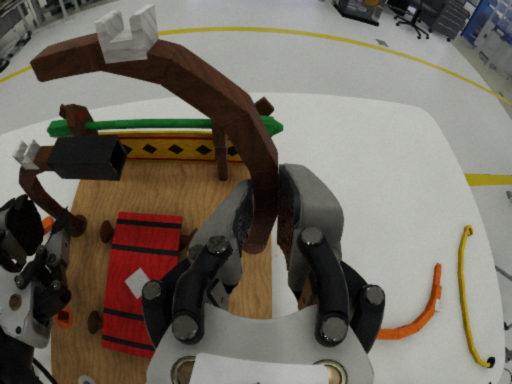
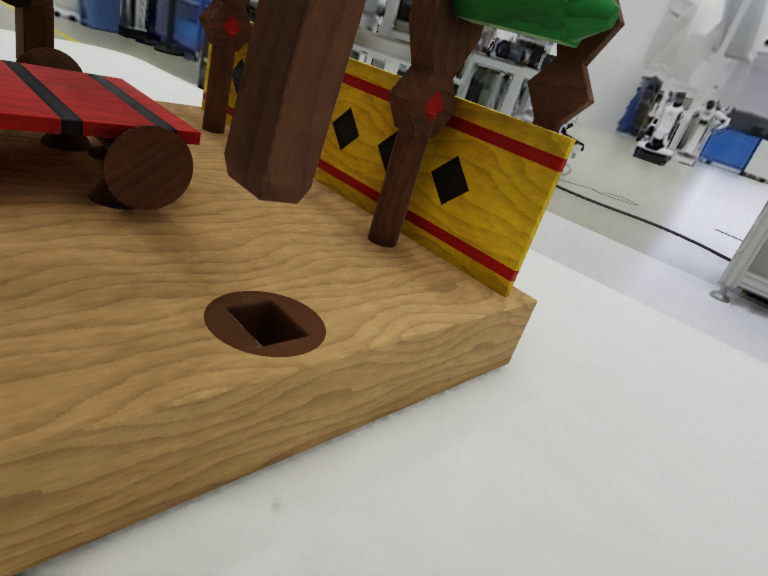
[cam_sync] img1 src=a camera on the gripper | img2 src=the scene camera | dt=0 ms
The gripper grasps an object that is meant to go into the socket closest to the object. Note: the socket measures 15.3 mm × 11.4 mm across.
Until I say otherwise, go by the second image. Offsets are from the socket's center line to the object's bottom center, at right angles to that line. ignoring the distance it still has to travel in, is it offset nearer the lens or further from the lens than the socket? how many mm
nearer the lens, 5.2 mm
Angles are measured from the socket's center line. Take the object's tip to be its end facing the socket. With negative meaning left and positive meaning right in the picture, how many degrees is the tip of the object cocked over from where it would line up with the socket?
-4°
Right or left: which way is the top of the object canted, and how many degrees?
Right, 4 degrees
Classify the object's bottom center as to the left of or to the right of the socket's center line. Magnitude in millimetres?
Left, 6.1 mm
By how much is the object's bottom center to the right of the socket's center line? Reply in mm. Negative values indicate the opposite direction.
-6.1
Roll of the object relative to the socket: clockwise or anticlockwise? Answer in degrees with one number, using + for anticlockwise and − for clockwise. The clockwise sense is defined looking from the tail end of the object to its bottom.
-1
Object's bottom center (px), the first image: (256, 239)
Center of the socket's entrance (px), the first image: (253, 240)
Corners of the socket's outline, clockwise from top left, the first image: (245, 234), (261, 235), (261, 246), (245, 246)
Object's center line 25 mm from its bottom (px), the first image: (259, 228)
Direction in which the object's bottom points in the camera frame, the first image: [-0.09, 0.52, 0.85]
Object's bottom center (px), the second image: (262, 190)
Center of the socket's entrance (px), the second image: (267, 321)
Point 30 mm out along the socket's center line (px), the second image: (292, 200)
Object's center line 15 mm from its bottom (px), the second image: (282, 113)
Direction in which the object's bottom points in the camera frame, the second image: [-0.33, 0.87, 0.36]
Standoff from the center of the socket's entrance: 32.3 mm
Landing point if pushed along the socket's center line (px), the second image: (237, 328)
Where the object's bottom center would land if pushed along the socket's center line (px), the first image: (253, 248)
